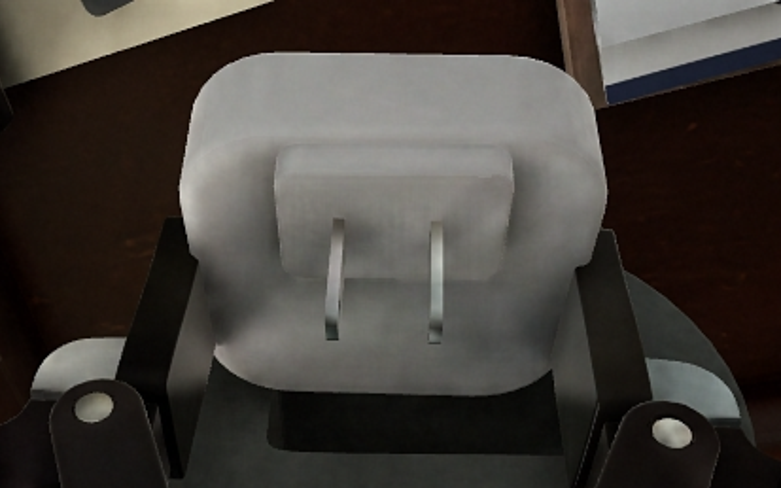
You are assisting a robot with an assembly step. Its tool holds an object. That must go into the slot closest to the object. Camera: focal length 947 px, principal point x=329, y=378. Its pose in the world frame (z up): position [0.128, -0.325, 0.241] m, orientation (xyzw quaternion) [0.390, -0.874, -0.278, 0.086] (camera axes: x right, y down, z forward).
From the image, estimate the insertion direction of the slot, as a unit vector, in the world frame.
[-0.72, 0.65, -0.23]
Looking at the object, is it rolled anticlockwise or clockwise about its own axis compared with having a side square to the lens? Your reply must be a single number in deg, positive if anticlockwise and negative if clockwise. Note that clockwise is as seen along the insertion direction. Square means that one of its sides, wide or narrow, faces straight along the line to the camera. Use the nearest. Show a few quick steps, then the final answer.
Across its leading end, its midline runs from x=263, y=345 to x=501, y=354
Square to the camera, that would run from x=263, y=344 to x=501, y=355
So it's rolled about 0°
Answer: 0
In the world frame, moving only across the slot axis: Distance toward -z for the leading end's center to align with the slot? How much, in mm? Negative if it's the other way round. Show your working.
Move to the right ≈ 11.4 mm, along [-0.67, -0.74, 0.03]
Move further from the camera ≈ -9.6 mm, along [0.15, -0.18, -0.97]
z: 11.4 × 0.03 + -9.6 × -0.97 = 9.7 mm
Answer: -9.7
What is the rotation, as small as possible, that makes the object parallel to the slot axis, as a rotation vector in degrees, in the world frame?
[7, 9, 1]
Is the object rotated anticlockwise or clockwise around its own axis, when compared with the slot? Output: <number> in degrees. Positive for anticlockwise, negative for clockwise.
-1
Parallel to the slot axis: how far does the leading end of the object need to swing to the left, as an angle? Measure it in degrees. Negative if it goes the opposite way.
-2
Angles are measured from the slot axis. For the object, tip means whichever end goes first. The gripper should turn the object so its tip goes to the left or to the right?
So the tip goes to the right.
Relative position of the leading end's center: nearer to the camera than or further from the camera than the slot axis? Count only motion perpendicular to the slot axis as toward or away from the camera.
Further
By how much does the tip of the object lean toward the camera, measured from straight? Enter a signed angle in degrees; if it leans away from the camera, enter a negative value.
-11°
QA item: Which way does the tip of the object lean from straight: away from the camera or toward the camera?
The tip leans 11° away from the camera.
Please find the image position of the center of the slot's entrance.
x=442, y=403
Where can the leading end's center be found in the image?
x=381, y=349
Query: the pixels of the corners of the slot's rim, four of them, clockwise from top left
x=276, y=354, x=609, y=359, x=629, y=459, x=263, y=451
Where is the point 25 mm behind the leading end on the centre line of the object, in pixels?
x=385, y=264
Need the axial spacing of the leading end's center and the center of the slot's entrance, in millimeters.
3.5
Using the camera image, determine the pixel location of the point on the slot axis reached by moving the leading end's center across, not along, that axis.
x=443, y=390
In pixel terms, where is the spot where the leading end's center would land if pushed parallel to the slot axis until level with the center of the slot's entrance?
x=381, y=362
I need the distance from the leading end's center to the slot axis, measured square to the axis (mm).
14.9
